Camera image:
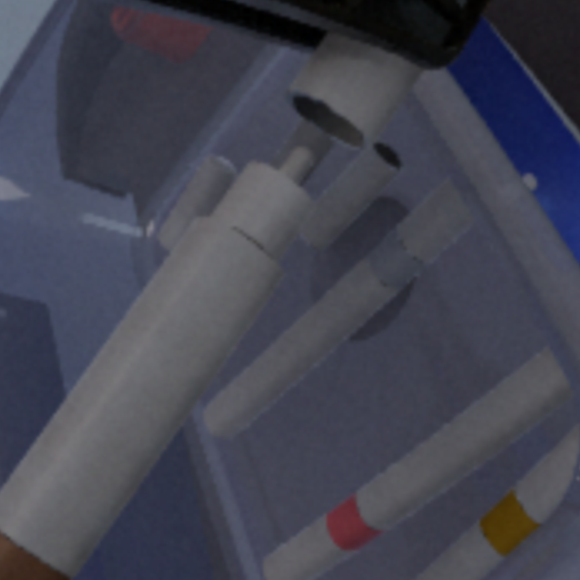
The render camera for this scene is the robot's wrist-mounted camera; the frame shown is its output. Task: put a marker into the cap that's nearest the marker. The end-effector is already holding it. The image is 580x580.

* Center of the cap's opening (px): [327, 121]
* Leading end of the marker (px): [308, 148]
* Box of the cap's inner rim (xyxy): [292, 94, 364, 146]
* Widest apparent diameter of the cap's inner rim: 85 px
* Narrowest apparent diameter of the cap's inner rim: 21 px
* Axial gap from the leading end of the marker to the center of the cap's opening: 4.5 mm
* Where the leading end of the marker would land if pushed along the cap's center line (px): [327, 121]
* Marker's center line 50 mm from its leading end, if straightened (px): [83, 473]
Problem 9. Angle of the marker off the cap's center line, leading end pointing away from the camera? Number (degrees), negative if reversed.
+6
